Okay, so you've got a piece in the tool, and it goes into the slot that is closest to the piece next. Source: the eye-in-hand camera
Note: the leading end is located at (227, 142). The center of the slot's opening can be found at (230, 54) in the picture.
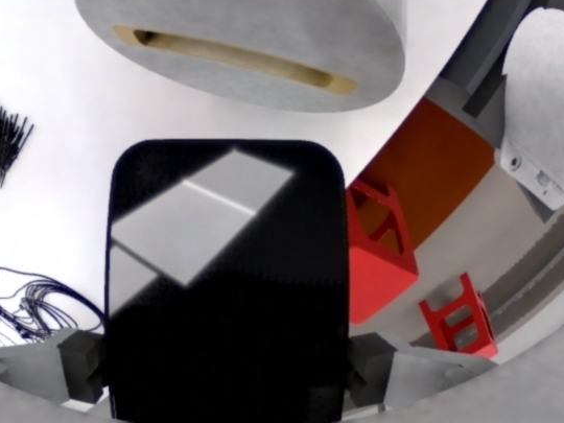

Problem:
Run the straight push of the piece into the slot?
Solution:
Not yet. Tilt the piece's back end 13° left and 16° away from the camera, pivoting on its leading end. Shift the piece 7.5 mm left and 7.2 mm away from the camera. Then push it straight in.
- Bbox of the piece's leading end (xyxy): [135, 136, 321, 148]
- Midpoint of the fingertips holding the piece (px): (226, 362)
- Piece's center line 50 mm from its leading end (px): (226, 307)
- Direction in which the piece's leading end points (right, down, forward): [0.01, -0.96, 0.28]
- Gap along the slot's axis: 31.8 mm
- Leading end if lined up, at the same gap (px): (205, 138)
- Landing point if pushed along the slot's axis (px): (253, 52)
